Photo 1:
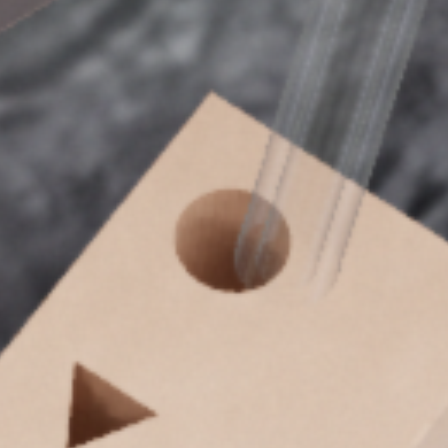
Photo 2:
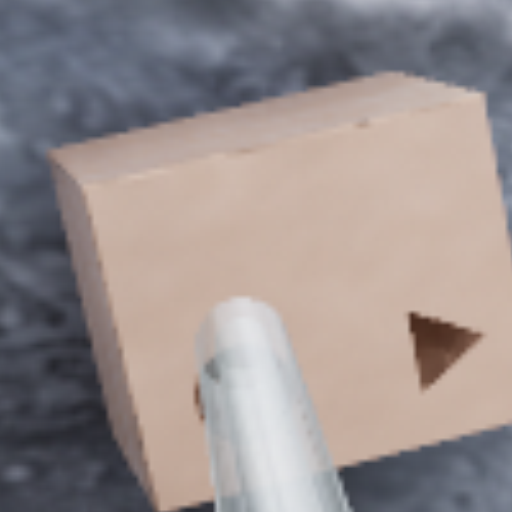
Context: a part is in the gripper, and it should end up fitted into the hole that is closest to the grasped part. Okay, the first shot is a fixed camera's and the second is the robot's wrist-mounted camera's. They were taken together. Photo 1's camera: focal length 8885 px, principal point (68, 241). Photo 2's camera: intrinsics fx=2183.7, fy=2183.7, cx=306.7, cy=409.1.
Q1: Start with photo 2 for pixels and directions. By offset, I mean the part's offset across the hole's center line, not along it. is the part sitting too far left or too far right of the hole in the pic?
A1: too far left
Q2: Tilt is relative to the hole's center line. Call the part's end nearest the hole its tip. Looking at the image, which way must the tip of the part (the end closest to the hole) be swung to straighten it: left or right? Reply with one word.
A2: left
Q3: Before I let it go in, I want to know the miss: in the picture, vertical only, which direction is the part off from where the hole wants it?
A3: Up
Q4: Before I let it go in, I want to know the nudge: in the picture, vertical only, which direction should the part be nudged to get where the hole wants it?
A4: Down
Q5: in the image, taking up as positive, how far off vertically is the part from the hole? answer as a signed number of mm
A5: +6.2 mm
